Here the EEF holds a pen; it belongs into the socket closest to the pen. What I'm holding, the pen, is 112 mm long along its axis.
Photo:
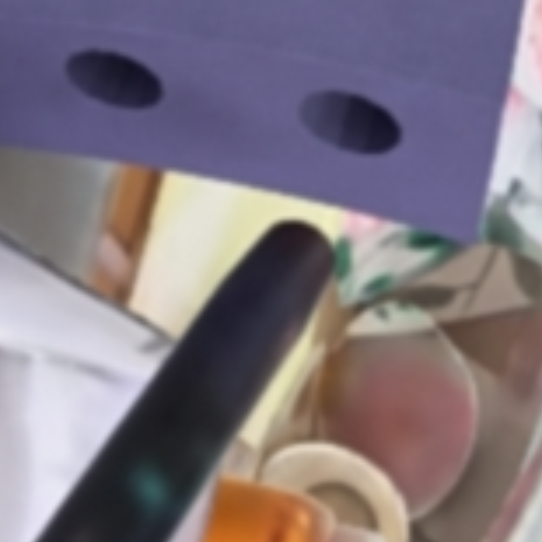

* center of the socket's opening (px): (349, 123)
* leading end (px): (309, 239)
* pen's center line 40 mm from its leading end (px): (149, 472)
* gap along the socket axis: 21.7 mm
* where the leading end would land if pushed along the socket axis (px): (347, 106)
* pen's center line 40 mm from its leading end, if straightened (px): (216, 537)
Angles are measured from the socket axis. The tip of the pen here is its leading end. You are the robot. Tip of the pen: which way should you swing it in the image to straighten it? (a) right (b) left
b
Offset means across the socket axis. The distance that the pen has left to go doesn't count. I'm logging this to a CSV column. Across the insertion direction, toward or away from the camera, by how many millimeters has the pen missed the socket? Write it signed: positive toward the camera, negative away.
3.9
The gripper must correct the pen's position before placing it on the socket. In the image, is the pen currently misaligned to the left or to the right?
To the left
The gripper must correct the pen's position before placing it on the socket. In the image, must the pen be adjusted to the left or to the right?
To the right
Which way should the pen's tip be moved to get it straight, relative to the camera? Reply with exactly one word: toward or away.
toward
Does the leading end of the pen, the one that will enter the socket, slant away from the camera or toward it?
away
